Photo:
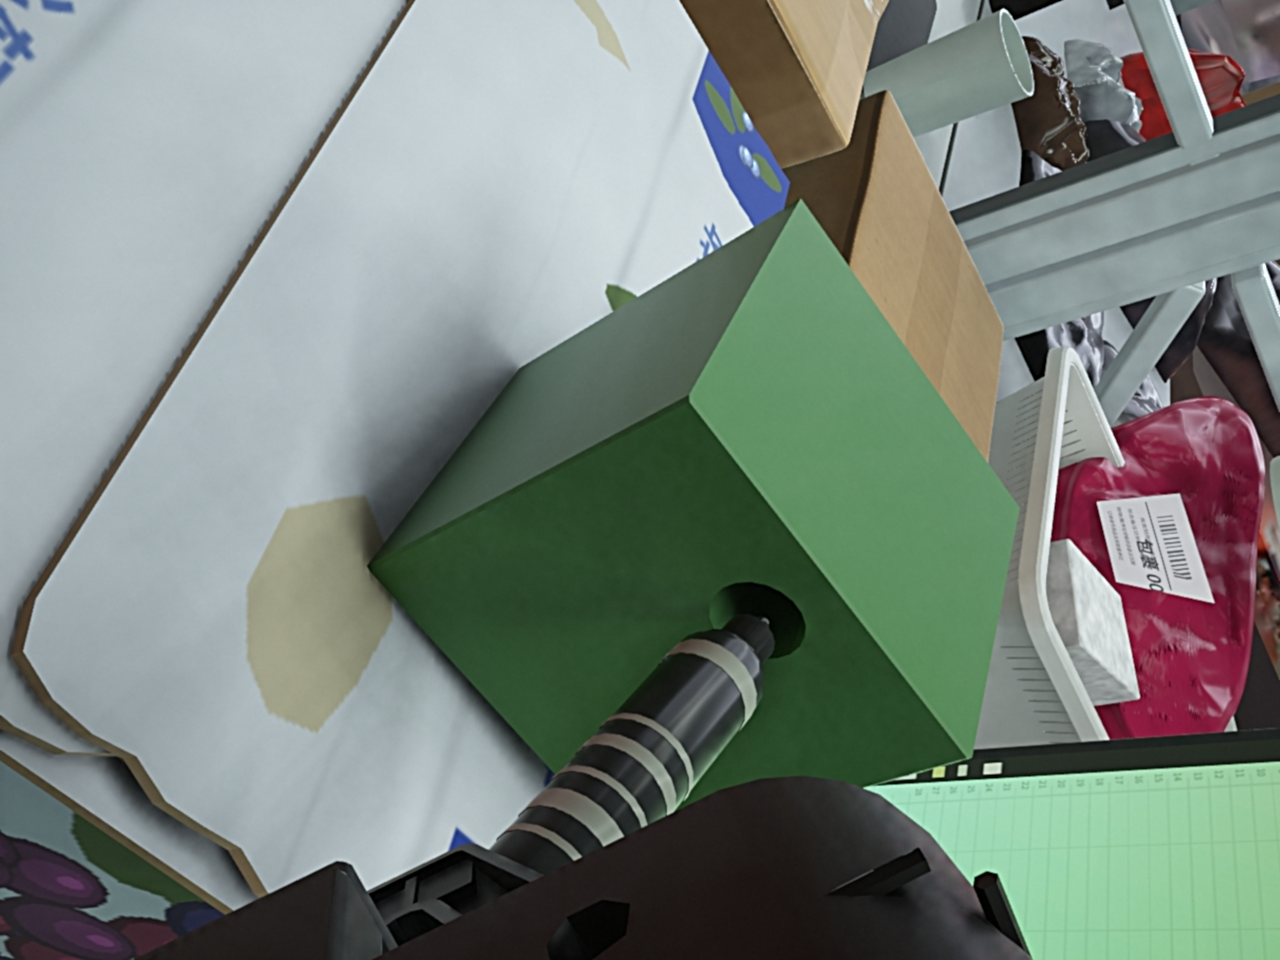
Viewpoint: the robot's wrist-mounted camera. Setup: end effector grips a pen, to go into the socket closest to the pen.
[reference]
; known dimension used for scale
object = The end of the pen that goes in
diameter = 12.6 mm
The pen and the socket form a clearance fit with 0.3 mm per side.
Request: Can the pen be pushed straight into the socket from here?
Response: Not yet. Swing the pen's rear end 13° right and 2° away from the camera, pivoting on its leading end. Move the pen 0.9 mm left and 2.5 mm away from the camera. Then slide it straight in.
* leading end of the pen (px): (764, 620)
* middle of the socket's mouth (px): (757, 621)
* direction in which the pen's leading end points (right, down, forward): [0.51, -0.44, 0.74]
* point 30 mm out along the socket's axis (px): (691, 785)
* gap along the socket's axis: 1.9 mm
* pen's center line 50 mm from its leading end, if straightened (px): (643, 928)
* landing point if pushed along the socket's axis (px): (768, 610)
